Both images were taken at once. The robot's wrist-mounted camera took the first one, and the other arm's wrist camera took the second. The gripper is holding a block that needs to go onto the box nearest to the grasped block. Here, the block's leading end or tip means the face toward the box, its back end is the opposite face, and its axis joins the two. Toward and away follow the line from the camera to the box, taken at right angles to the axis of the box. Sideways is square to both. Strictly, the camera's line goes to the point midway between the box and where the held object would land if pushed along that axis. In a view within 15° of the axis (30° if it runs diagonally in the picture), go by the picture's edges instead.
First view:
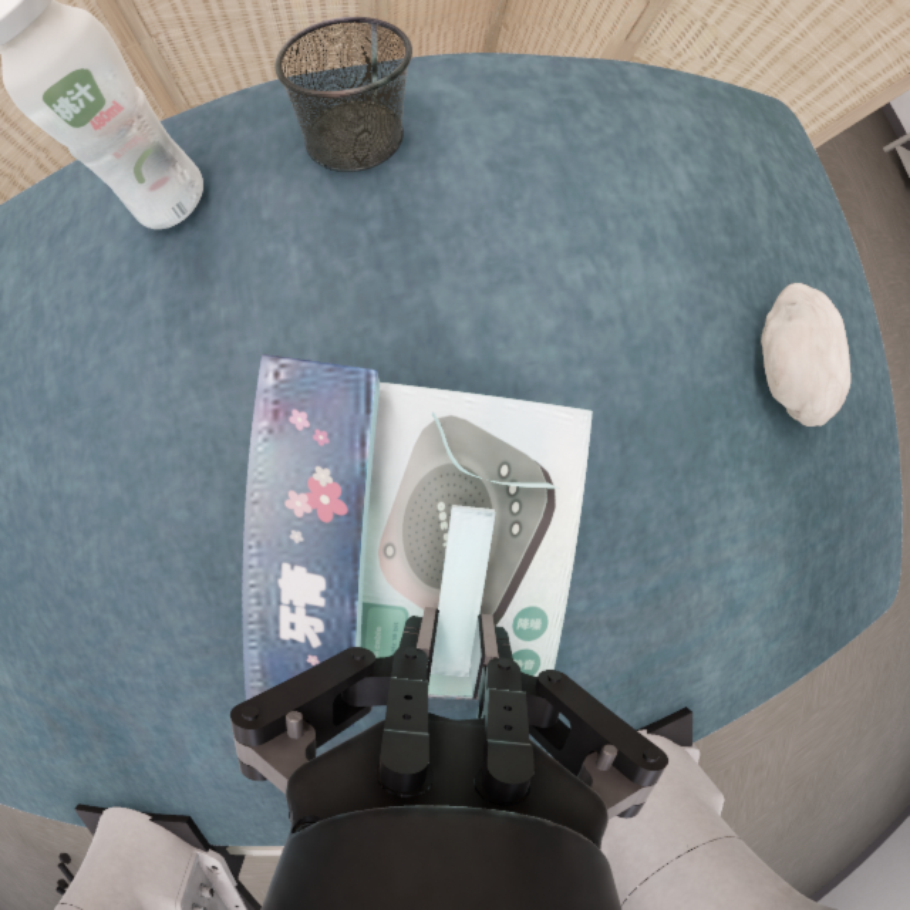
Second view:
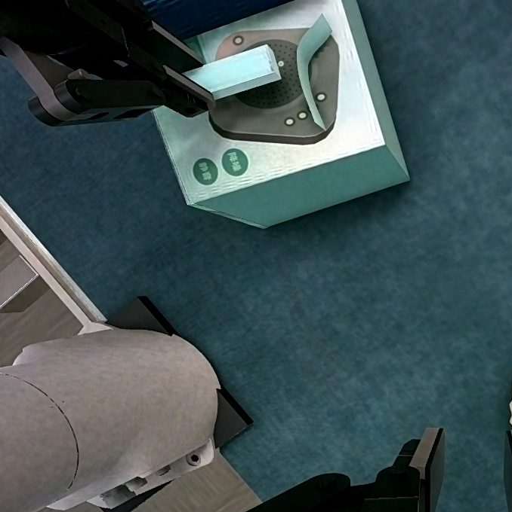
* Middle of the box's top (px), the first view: [470, 558]
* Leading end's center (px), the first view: [461, 592]
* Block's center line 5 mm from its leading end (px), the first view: [461, 596]
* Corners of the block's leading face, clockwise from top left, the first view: [452, 503], [494, 509], [468, 670], [430, 666]
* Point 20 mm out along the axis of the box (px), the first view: [477, 569]
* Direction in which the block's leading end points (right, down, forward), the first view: [0.00, -0.02, 1.00]
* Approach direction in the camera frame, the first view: [-0.12, -0.01, 0.99]
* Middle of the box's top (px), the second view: [258, 99]
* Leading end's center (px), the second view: [223, 82]
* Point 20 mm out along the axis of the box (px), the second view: [242, 85]
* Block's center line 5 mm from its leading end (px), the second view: [218, 78]
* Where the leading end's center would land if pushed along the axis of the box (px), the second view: [239, 95]
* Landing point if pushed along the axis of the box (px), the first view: [456, 581]
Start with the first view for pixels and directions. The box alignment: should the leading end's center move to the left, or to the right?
Right
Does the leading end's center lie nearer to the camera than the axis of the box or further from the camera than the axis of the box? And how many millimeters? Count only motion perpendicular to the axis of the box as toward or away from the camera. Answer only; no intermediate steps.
Further, 6.9 mm
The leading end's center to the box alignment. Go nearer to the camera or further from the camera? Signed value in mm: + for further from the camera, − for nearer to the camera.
-6.9
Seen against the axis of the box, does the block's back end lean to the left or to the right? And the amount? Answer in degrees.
Left, 6°
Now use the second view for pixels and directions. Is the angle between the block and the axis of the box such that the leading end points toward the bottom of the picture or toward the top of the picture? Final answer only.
Down
